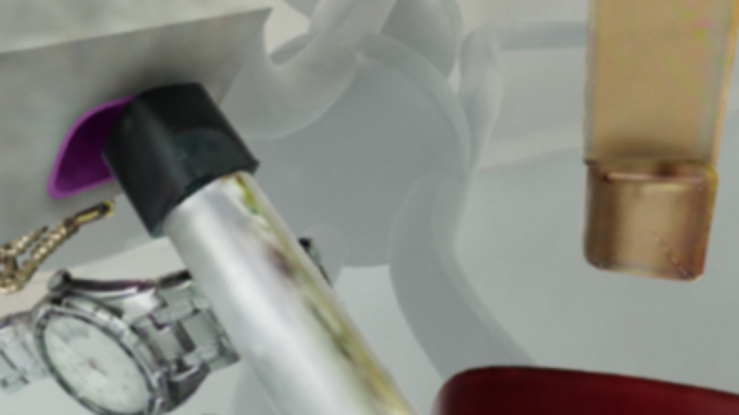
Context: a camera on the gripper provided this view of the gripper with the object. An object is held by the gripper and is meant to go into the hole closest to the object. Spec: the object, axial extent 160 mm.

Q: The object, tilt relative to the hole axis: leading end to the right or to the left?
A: Right
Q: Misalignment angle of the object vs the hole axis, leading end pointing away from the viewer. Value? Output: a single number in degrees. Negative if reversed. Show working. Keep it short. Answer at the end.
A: If it were straight, the object would be seen about 63° from end-on
It's seen about 62° from end-on
Its rear end leans 63 - 62 = 1° toward the viewer, so its leading end points away from the viewer
Answer: +1
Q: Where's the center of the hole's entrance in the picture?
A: (110, 145)
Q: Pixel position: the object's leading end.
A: (150, 116)
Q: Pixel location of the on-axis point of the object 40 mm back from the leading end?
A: (333, 392)
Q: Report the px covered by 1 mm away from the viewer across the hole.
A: 3.5
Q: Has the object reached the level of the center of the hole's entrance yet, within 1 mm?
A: Yes
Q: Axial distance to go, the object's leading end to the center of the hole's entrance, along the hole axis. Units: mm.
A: 0.5 mm
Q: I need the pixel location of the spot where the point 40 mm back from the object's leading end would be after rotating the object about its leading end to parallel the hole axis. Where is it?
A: (367, 363)
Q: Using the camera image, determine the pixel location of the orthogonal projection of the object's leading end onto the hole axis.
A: (112, 147)
